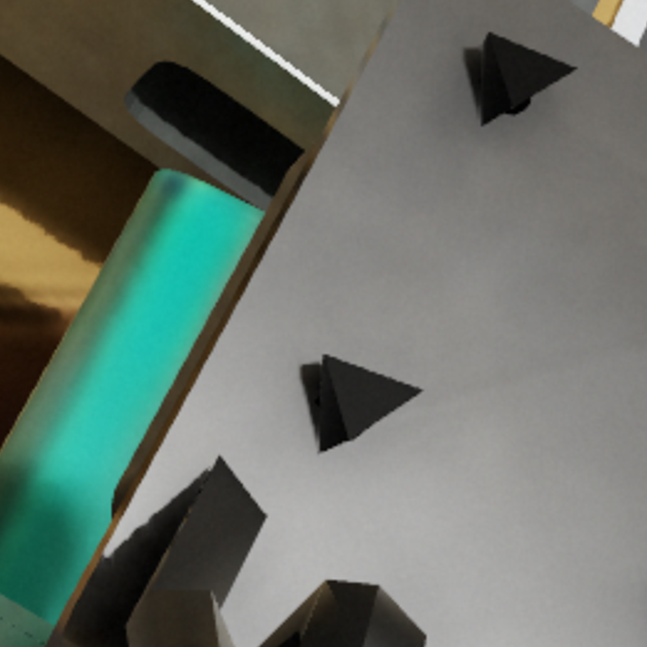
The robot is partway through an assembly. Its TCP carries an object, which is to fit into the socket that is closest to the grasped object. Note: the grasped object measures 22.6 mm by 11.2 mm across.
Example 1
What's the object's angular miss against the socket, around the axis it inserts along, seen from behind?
14 degrees counterclockwise
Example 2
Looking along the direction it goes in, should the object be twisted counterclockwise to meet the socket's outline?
No.
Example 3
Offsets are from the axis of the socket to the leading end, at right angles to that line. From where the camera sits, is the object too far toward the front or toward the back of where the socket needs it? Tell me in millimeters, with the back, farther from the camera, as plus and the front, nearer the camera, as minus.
-1.7 mm
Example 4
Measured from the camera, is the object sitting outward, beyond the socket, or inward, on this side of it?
Inward
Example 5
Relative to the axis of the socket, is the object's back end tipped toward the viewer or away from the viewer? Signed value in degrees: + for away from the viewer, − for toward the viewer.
-1
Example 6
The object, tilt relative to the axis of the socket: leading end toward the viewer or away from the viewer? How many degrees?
Away, 1 deg
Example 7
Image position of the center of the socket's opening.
(233, 145)
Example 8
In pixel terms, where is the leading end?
(254, 230)
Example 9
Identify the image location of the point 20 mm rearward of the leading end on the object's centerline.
(176, 385)
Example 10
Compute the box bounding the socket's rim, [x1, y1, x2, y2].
[124, 62, 343, 224]
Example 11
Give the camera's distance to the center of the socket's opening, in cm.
19.9 cm
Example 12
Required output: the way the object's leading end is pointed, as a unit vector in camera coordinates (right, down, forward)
[0.37, -0.74, 0.56]
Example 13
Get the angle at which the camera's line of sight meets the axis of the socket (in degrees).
52 deg
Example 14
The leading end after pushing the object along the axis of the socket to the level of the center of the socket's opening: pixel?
(288, 162)
